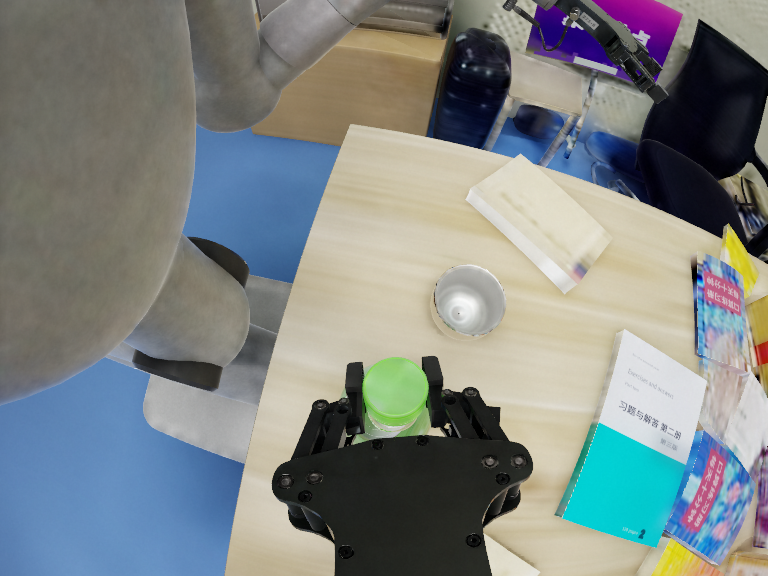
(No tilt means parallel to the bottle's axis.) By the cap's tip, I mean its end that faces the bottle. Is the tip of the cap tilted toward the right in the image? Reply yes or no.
yes

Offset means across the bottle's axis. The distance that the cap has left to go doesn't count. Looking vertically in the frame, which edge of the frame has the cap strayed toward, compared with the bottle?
The top edge

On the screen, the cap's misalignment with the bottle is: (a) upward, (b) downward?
(a) upward

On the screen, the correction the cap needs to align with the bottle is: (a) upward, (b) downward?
(b) downward

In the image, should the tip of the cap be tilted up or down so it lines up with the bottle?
up

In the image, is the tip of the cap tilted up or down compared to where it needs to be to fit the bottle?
down

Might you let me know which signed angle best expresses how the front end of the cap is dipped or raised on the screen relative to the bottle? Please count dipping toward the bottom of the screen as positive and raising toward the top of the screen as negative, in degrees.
+13°
